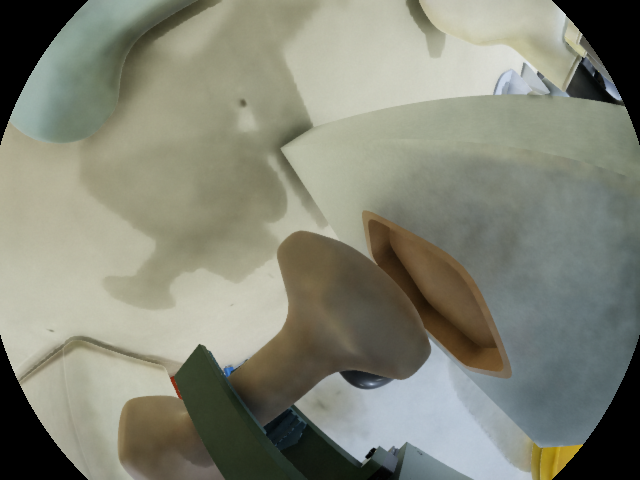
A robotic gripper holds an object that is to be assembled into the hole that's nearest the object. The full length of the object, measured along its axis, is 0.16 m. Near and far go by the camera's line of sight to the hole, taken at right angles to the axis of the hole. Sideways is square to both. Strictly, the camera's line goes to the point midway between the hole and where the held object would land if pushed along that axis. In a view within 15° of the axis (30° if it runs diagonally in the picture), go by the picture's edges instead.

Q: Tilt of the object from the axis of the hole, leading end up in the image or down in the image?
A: Up
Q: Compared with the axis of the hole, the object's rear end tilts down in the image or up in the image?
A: Down
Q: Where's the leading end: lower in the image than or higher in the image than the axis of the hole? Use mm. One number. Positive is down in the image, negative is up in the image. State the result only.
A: -21
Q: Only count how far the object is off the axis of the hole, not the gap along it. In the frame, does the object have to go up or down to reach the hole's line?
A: It has to go down in the frame.
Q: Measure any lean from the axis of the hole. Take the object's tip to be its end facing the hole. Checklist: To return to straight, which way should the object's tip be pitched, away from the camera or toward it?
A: The tip should be pitched 2° toward the camera.
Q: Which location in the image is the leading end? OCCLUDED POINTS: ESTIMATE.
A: (378, 279)
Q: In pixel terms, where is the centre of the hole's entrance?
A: (427, 303)
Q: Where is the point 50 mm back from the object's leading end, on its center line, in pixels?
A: (292, 363)
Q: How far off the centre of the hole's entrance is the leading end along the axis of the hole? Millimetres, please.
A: 8 mm
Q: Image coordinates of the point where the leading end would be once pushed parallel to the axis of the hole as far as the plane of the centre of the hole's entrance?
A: (393, 266)
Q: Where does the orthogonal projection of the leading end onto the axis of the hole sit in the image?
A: (411, 317)
